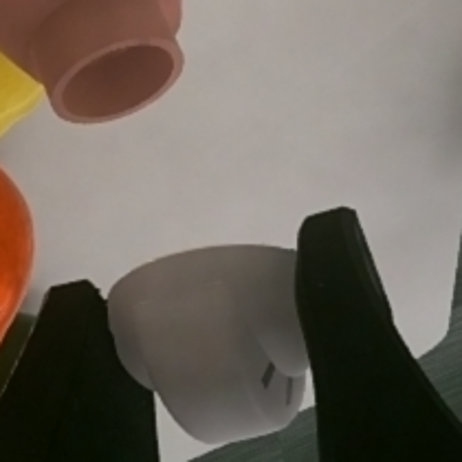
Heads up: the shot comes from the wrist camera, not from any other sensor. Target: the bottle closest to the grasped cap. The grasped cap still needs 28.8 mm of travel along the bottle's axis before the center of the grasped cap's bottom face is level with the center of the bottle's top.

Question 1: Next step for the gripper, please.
Tilt the grasped cap's tail end 15.8° to the right, pivoting on its leading end. Shift the grasped cap 8 mm toward the viewer. Then push it straight on.
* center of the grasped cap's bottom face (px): (216,285)
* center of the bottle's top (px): (118,82)
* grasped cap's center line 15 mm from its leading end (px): (230,399)
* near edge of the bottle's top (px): (103,47)
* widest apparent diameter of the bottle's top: 143 px
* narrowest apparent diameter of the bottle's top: 72 px
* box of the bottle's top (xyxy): [51, 37, 184, 124]
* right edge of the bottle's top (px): (184,53)
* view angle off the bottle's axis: 59.7°
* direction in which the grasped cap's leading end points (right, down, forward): [-0.10, -0.85, 0.52]
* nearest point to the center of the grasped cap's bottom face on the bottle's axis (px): (200,266)
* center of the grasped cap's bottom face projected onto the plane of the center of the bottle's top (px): (136,105)
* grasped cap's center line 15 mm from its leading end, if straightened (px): (263,390)
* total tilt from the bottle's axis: 15.8°
